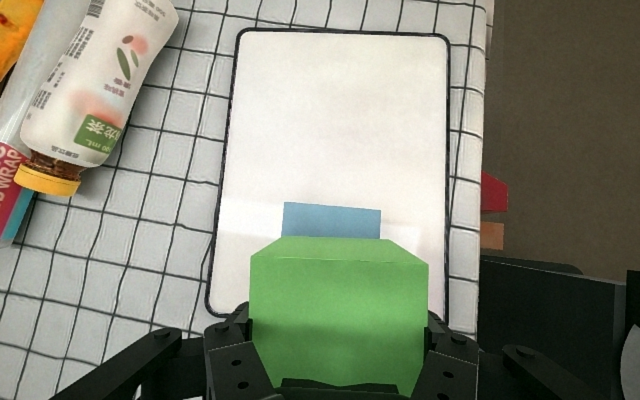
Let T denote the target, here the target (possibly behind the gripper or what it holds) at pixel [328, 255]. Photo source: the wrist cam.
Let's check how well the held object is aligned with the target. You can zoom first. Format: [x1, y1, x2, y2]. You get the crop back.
[150, 70, 480, 400]
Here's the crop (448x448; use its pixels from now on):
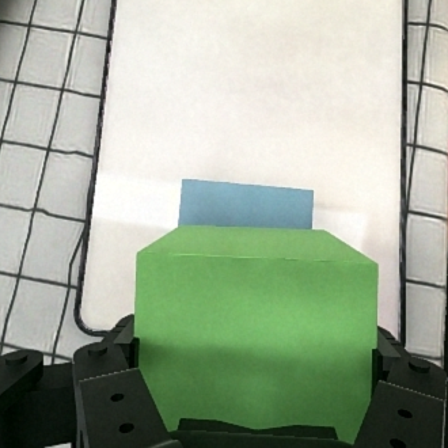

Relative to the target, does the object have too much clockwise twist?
No.
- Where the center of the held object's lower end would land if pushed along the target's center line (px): (250, 296)

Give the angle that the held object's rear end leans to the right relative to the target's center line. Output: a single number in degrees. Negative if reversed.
0

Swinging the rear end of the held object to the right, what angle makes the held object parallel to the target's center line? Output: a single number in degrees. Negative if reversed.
0
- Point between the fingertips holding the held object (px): (251, 331)
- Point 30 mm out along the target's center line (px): (241, 258)

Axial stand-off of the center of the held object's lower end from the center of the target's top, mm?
Unclear when looking along the axis: about 0 to 19 mm. A look from the side would help.

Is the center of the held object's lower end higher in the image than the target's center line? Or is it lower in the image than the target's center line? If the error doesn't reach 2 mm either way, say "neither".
Lower
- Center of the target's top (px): (242, 252)
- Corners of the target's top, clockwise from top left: (181, 177), (316, 188), (307, 331), (166, 317)

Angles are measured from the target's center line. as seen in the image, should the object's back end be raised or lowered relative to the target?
it should be raised.

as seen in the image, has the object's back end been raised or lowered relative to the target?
it's been lowered.
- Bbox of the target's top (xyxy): [166, 177, 316, 331]
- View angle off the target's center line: 5°
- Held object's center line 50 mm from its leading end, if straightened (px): (252, 329)
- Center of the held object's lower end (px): (250, 298)
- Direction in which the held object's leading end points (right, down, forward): [0.05, 0.02, 1.00]
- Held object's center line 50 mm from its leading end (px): (251, 345)
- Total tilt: 6°
